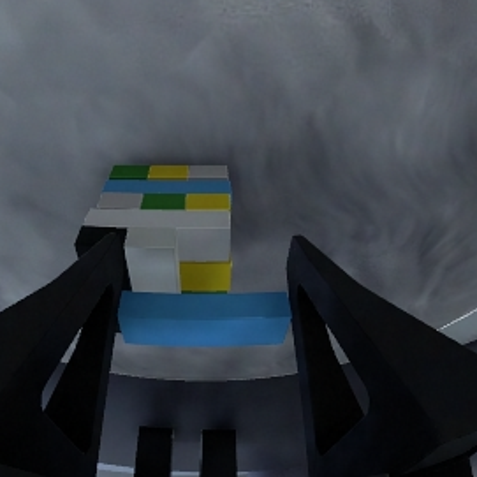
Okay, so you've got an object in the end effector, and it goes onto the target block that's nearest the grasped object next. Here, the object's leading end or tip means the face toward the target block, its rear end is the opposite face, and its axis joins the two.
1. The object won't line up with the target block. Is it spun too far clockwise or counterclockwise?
It's spun 2° too far clockwise.
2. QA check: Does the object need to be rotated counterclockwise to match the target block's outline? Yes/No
Yes
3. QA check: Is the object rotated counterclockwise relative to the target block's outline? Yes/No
No
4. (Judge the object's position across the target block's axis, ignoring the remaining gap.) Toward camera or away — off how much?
8.1 mm toward the camera.
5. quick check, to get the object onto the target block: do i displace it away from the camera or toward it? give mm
away from the camera, 8.1 mm
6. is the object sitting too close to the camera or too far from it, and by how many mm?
too close to the camera, 8.1 mm
